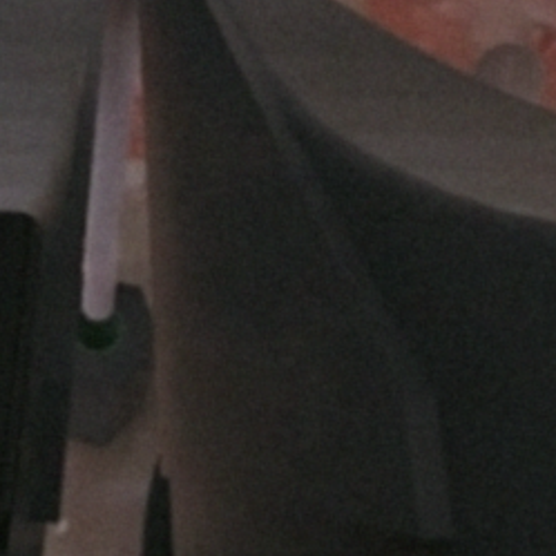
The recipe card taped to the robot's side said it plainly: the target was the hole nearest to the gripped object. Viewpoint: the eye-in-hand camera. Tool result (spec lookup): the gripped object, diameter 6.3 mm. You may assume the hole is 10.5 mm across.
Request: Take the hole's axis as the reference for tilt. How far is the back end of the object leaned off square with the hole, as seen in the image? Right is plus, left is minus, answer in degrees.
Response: -2°
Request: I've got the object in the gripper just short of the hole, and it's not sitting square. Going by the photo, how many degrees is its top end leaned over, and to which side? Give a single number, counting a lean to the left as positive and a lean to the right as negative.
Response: 2°
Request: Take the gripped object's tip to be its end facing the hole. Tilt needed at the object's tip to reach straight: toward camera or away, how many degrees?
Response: Away, 10°
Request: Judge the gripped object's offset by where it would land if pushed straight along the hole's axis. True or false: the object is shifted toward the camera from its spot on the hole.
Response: True
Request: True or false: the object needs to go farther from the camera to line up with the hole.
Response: True
